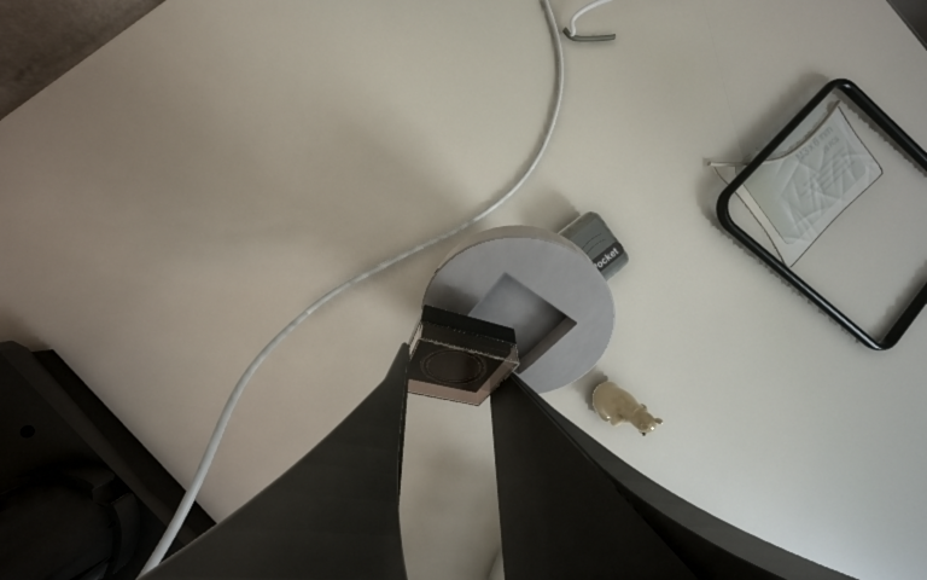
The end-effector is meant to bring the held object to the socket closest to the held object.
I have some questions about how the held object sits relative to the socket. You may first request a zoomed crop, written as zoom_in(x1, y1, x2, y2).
zoom_in(300, 100, 720, 520)
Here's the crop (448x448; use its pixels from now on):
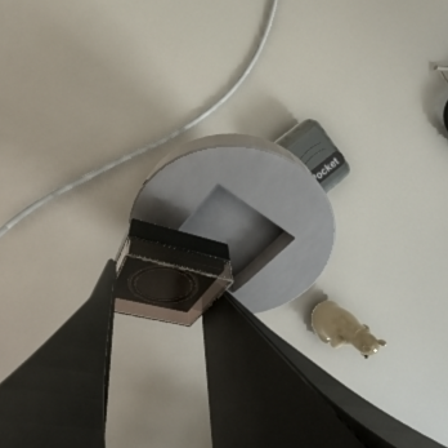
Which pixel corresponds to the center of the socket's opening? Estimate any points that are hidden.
(226, 243)
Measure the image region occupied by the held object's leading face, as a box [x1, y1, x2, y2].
[108, 216, 228, 292]
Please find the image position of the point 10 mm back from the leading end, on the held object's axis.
(163, 279)
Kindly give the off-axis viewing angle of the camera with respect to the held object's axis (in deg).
54
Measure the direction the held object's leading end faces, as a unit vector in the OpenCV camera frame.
[0.02, -0.68, 0.74]
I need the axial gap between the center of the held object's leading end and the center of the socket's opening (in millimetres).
11.2
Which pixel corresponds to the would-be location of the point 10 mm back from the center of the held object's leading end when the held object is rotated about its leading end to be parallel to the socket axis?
(160, 274)
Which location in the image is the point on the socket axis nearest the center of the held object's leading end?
(226, 259)
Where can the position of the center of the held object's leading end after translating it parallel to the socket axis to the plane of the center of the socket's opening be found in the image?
(168, 244)
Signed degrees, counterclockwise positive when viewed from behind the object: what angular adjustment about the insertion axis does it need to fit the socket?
-12
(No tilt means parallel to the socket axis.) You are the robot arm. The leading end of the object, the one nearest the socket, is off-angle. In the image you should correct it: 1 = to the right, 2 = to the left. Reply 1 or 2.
1
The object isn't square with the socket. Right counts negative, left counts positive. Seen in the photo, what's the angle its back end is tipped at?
-8°
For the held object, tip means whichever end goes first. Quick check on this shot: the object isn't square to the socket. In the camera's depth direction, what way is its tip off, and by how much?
Toward the camera, 15°
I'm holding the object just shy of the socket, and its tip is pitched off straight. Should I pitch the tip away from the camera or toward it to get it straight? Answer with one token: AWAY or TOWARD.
AWAY
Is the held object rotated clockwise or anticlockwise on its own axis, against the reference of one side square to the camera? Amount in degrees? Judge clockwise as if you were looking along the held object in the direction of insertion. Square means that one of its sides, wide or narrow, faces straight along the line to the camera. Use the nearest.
18° clockwise
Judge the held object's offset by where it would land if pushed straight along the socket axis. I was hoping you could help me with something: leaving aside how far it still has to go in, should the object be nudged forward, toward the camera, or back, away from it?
forward
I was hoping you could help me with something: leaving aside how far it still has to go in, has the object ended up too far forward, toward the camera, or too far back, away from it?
back
